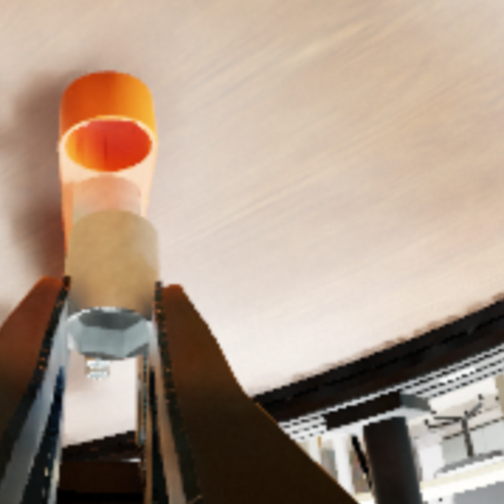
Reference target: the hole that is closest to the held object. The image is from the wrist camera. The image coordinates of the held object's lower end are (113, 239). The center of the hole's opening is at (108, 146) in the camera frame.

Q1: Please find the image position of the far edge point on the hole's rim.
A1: (109, 171)

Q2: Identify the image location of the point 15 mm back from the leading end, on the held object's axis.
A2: (111, 307)

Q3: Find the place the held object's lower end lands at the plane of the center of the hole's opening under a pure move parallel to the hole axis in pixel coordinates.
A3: (110, 157)

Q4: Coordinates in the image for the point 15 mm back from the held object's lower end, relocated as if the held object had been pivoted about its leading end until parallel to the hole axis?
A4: (117, 318)

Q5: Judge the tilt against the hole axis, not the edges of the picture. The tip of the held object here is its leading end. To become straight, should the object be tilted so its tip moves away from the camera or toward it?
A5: It should be tilted so its tip moves toward the camera.

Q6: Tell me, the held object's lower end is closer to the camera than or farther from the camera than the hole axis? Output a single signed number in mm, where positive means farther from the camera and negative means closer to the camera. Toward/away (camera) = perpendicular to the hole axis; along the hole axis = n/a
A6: +3.4

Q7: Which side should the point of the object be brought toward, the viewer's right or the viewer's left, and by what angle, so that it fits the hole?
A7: The viewer's left, 3°

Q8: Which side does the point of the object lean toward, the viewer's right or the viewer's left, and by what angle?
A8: The viewer's right, 3°
